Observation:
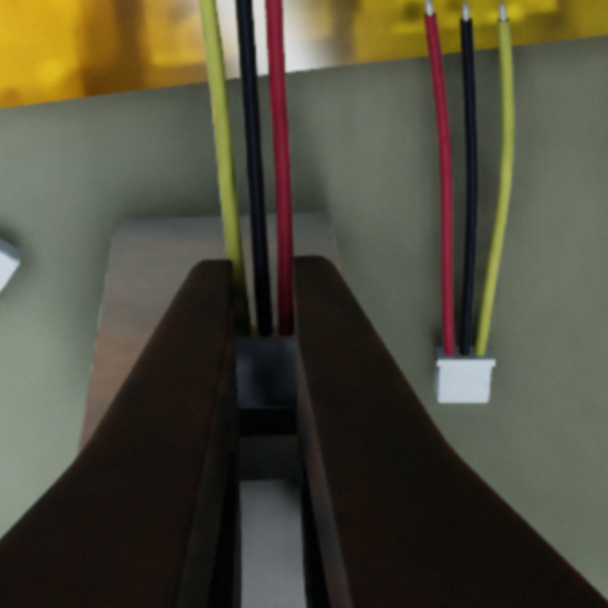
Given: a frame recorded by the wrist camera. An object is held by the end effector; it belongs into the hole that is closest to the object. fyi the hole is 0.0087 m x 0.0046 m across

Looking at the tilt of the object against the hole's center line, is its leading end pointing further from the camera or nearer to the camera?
Nearer
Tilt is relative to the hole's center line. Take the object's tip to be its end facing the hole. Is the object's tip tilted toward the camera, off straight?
Yes.
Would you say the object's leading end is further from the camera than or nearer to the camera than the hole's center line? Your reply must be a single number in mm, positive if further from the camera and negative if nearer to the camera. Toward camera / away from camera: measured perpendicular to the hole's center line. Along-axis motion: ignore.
-1.9
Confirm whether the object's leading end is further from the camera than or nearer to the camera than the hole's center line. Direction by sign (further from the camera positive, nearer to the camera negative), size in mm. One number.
-1.9
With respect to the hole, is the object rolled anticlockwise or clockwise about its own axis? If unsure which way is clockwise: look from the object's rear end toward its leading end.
Clockwise
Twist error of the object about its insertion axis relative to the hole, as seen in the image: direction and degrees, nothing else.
clockwise 4°
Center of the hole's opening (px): [269, 418]
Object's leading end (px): [267, 400]
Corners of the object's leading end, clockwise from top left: [232, 391], [303, 391], [303, 410], [230, 410]
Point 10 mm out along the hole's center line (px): [265, 318]
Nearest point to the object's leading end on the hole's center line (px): [268, 387]
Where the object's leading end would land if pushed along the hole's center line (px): [268, 432]
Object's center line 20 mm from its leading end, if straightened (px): [259, 189]
